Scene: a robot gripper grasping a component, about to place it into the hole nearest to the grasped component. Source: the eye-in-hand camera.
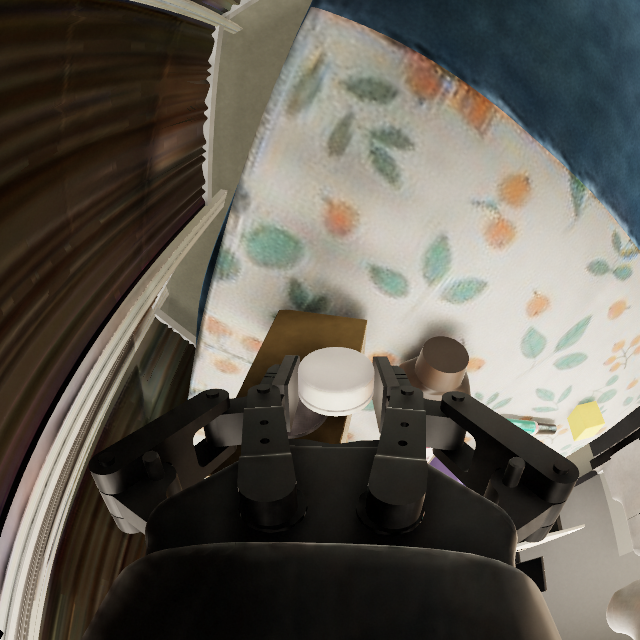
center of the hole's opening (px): [290, 401]
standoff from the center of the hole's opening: 9.4 mm
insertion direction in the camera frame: [0.04, 0.74, 0.67]
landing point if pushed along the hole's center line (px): [336, 400]
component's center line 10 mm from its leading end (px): [336, 374]
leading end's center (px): [335, 389]

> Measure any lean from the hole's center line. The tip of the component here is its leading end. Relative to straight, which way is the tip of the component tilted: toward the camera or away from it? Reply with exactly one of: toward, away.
toward

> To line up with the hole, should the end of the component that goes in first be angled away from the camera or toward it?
away
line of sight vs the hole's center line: 34 degrees
